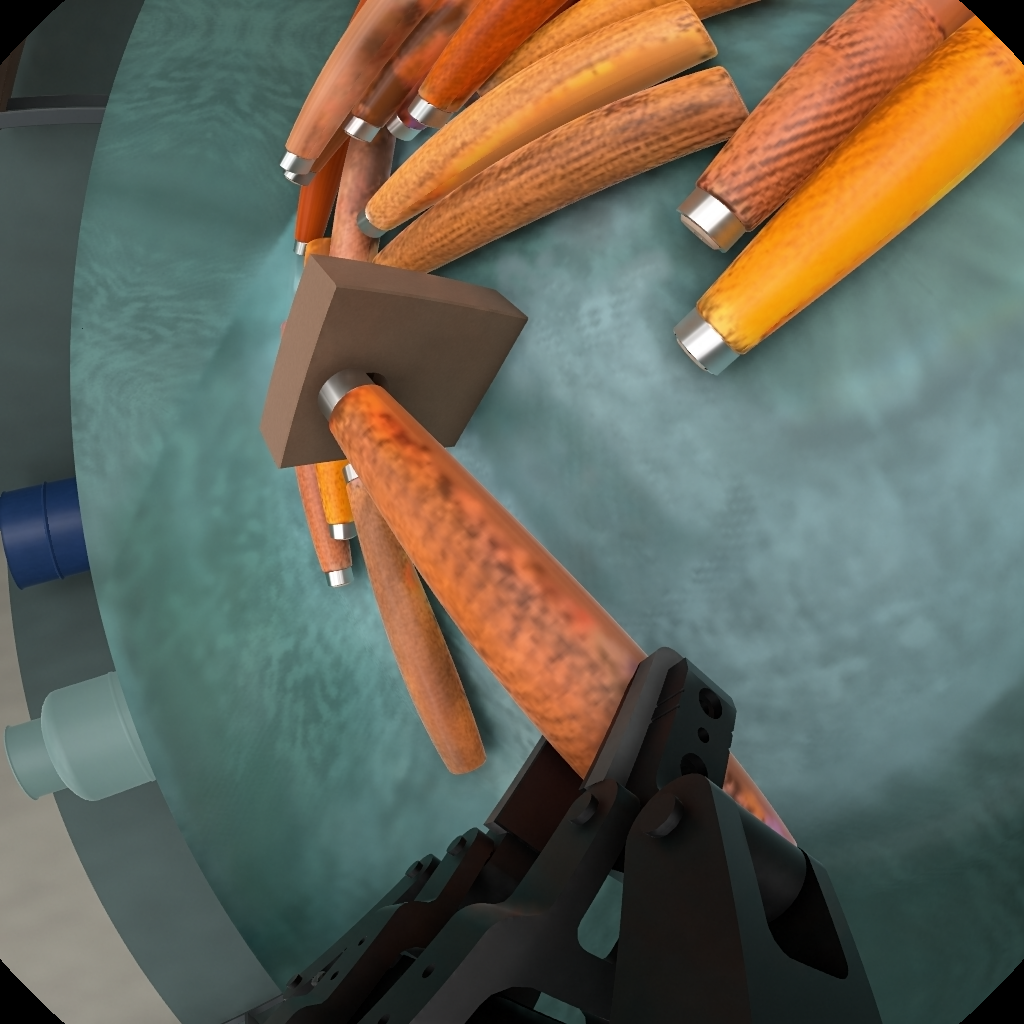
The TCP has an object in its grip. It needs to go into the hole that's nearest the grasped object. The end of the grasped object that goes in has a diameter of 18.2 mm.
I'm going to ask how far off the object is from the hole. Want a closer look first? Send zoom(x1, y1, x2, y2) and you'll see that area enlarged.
zoom(240, 290, 490, 540)
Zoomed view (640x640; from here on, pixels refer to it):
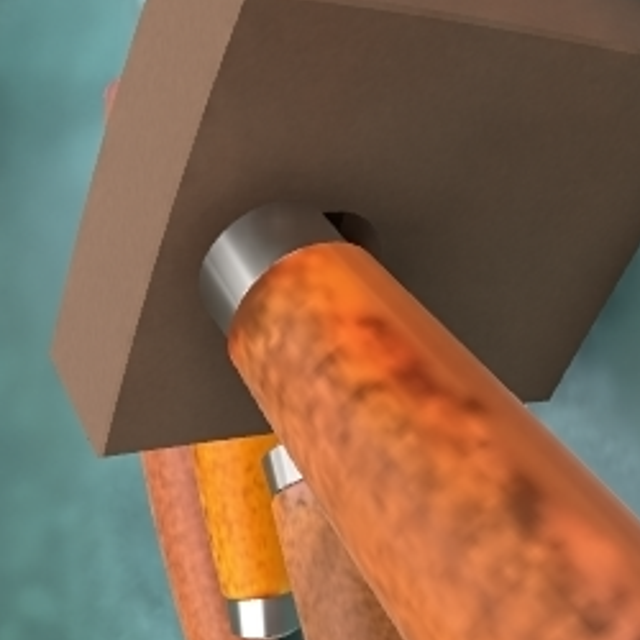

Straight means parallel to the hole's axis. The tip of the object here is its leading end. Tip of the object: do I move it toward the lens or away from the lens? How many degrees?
Away from the lens, 2.8°

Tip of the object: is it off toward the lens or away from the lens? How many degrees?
Toward the lens, 2.8°
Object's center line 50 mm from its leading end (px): (500, 558)
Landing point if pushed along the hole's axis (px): (252, 244)
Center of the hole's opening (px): (313, 275)
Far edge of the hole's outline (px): (340, 315)
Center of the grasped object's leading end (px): (258, 253)
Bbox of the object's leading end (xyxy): [194, 192, 321, 311]

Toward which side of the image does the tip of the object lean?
Left

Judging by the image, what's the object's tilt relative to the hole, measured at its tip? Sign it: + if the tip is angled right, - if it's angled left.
-2.9°
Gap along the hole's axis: 1.8 mm

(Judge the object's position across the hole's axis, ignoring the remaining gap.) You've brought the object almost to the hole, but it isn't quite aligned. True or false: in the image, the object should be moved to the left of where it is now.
False
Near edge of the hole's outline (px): (283, 230)

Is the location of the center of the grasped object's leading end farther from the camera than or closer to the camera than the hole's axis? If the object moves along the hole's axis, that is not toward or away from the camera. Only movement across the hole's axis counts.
Closer
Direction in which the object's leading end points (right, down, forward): [-0.64, -0.72, 0.28]
